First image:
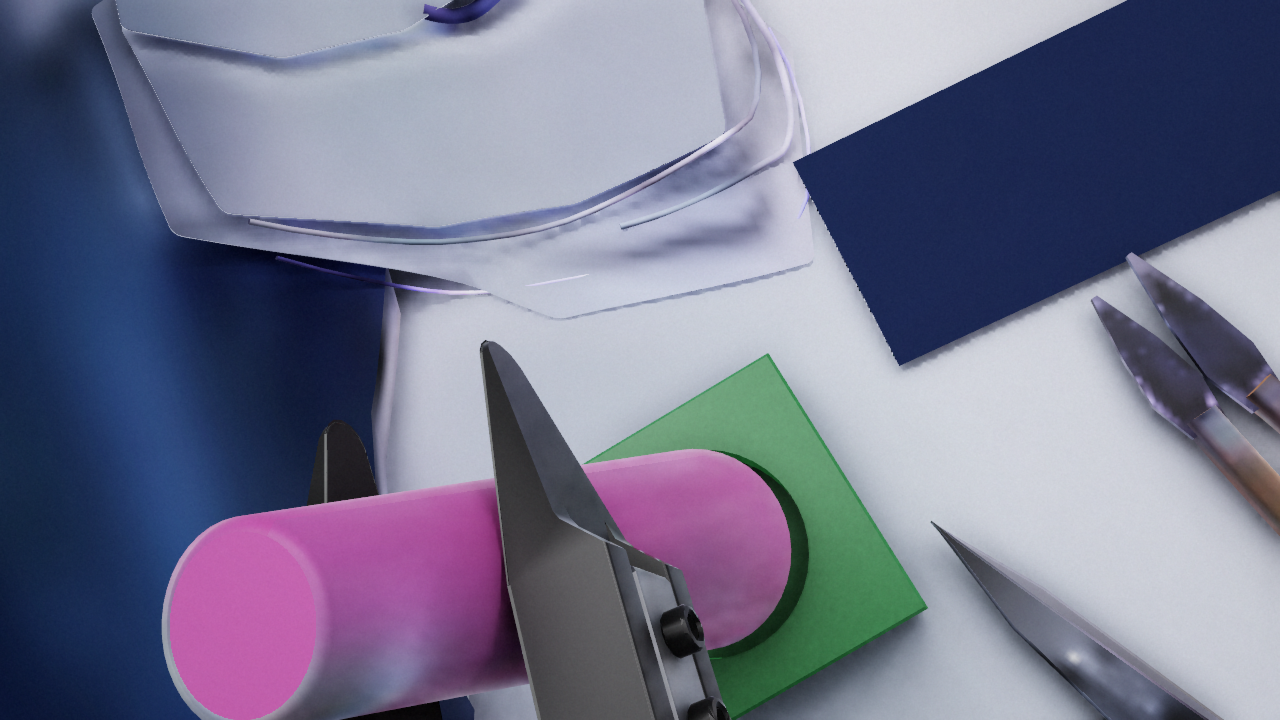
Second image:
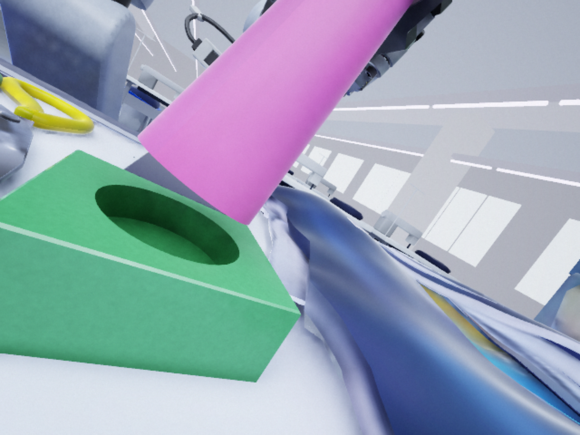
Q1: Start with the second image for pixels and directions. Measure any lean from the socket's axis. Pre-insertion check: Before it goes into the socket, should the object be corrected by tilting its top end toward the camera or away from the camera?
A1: Its top end should be tilted 4° toward the camera.
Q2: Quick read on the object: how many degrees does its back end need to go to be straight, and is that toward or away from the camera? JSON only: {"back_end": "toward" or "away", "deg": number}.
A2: {"back_end": "toward", "deg": 4}
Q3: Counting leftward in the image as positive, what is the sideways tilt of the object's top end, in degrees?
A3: -11°
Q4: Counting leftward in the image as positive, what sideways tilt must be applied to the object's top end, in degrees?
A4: 11°
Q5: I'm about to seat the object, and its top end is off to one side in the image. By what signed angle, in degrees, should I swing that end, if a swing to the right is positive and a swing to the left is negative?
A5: -11°
